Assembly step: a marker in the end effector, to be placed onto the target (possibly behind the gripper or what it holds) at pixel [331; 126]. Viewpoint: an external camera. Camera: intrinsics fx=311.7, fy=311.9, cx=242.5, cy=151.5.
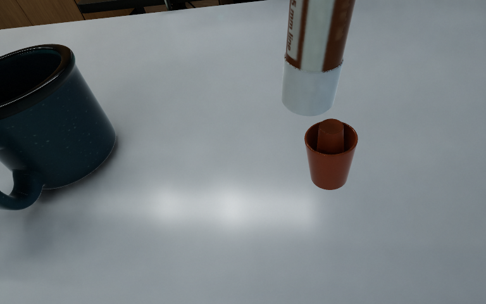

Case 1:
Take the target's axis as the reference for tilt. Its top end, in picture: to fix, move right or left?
left
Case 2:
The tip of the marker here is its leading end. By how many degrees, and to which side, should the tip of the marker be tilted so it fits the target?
8° to the right
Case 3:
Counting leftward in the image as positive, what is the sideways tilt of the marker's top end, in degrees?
-8°
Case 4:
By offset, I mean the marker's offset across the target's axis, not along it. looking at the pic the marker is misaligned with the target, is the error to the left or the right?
to the left
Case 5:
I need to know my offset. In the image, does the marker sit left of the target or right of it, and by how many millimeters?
Left of it, 8.3 mm
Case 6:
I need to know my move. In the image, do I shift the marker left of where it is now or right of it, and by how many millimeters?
Right of it, 8.3 mm
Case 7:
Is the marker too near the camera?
No
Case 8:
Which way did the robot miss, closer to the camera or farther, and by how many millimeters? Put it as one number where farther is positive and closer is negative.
+2.0 mm
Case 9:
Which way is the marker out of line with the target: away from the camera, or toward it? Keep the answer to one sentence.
It is out of line away from the camera.
